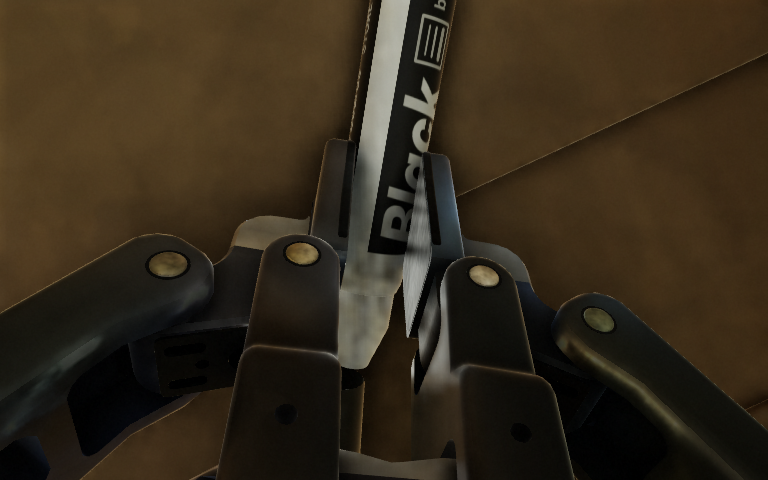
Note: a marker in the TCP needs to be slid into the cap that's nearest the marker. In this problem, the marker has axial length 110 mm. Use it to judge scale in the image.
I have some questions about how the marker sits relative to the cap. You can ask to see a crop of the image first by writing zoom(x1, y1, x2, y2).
zoom(210, 120, 510, 420)
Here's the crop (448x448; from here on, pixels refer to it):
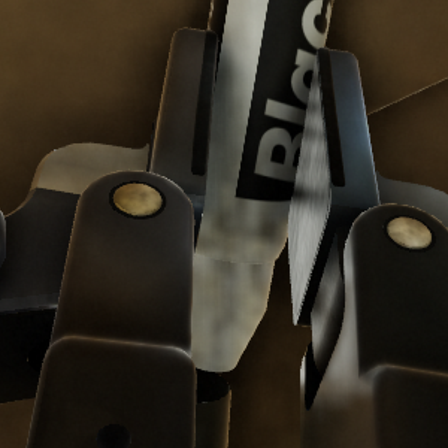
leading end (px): (210, 361)
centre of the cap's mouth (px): (182, 383)
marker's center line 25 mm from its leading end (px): (236, 209)
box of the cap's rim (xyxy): [135, 364, 229, 404]
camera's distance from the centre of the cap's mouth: 13.5 cm
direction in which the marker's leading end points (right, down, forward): [-0.17, 0.97, 0.17]
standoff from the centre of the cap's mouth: 3.2 mm
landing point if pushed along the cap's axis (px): (207, 380)

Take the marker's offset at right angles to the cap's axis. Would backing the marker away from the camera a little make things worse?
Yes

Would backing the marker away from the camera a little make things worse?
Yes

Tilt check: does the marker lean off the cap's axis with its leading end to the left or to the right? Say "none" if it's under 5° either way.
none

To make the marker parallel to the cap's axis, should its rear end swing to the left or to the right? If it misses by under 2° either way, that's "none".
none

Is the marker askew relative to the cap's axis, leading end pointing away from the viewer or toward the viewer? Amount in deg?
1° away

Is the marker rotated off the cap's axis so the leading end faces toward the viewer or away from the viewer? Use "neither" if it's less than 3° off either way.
neither
